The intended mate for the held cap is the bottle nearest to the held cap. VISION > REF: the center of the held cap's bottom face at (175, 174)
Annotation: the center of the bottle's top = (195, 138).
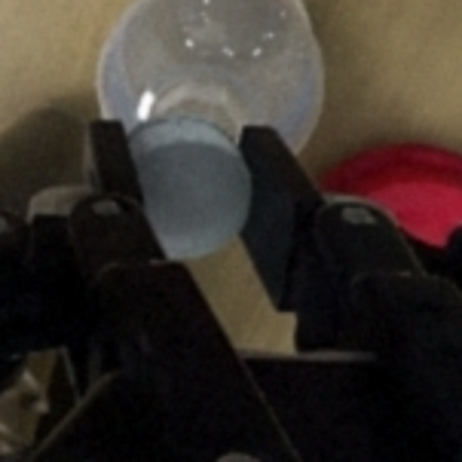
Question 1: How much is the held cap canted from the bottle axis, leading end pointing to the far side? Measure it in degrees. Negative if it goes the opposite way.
-1.9
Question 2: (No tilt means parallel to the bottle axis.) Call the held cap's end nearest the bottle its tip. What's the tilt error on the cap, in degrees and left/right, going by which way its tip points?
15.1° left
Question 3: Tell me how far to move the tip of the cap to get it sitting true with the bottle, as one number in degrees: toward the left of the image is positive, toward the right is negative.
-15.1°
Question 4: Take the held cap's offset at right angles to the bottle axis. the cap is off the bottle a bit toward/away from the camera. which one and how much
away, 2 mm
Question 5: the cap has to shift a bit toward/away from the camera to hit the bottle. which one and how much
toward, 2 mm
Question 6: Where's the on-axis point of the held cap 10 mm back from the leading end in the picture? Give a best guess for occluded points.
(183, 196)
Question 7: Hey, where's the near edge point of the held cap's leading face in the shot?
(189, 112)
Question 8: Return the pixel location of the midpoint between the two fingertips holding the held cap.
(175, 164)
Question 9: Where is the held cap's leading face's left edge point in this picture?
(108, 166)
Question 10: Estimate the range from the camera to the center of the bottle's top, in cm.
19.3 cm
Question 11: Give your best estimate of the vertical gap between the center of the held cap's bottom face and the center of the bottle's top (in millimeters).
20
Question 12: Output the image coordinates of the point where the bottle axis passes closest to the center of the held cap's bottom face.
(189, 169)
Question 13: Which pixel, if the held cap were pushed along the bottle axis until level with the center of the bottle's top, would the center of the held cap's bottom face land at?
(183, 143)
